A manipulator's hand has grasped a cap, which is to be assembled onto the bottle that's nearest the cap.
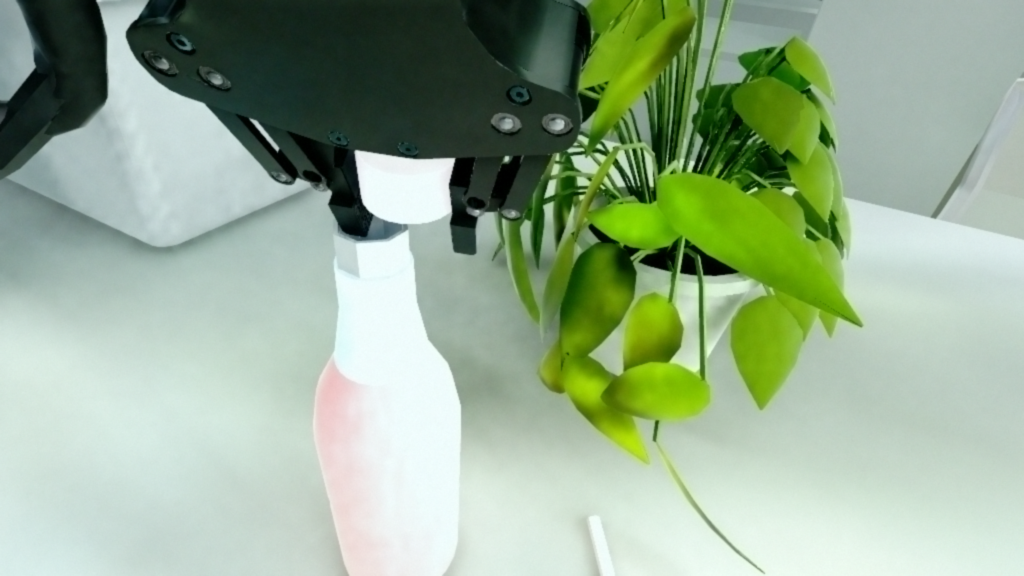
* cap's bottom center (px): (411, 193)
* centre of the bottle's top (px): (370, 224)
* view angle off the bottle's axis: 62°
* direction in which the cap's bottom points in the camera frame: [-0.10, 0.69, 0.72]
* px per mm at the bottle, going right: 3.2
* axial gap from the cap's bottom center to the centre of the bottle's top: 11.6 mm
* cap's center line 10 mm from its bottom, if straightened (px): (409, 162)
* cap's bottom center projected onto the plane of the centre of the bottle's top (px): (412, 226)
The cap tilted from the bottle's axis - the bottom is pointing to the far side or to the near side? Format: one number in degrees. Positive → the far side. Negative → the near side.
11
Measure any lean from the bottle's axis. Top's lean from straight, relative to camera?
11° toward the camera.
